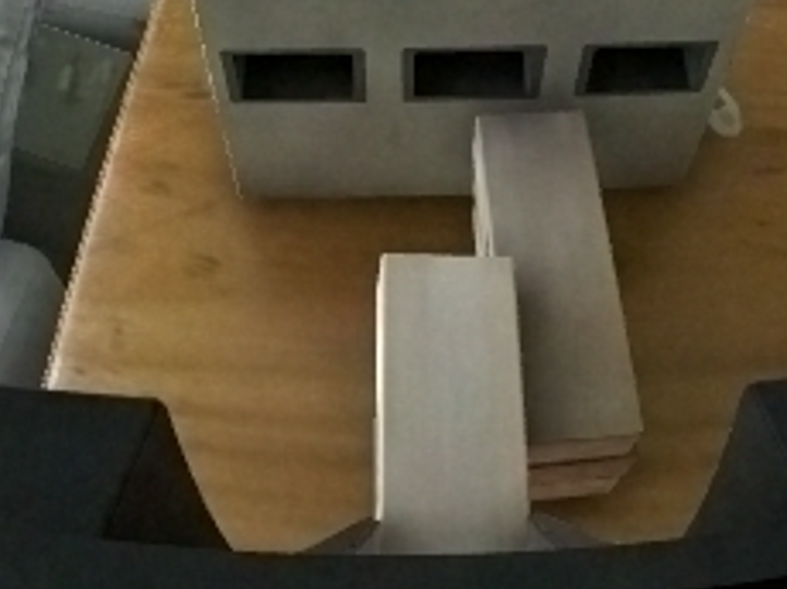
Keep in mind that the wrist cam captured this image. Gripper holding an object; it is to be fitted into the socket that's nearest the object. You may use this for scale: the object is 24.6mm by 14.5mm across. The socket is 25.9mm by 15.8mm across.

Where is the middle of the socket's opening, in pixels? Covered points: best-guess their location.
[473, 74]
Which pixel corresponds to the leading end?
[444, 271]
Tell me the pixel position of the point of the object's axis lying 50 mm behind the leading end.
[450, 528]
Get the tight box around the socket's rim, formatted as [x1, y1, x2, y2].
[413, 50, 535, 97]
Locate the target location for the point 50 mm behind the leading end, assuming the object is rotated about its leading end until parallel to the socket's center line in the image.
[459, 528]
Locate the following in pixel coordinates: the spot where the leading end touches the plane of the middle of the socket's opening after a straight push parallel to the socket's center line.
[433, 76]
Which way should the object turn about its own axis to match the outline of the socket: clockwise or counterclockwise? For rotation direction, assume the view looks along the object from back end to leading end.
counterclockwise
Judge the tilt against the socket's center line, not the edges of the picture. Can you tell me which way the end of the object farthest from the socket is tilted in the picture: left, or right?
Left
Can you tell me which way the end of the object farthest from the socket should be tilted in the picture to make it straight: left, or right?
Right
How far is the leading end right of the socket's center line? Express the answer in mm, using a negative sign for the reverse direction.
-8.7
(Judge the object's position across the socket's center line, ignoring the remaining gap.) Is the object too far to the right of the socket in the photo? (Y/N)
N
